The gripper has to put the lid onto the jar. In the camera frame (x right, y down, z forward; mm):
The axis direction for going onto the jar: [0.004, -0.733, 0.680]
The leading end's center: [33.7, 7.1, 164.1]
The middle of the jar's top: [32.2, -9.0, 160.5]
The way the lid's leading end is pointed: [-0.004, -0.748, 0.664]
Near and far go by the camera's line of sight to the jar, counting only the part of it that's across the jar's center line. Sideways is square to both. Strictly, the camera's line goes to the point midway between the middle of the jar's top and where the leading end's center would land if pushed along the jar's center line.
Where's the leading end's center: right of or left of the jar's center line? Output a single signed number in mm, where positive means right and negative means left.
-2

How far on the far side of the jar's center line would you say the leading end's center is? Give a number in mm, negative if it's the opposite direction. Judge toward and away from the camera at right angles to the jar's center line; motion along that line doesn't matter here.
14

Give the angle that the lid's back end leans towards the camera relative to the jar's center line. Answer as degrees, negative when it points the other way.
-1
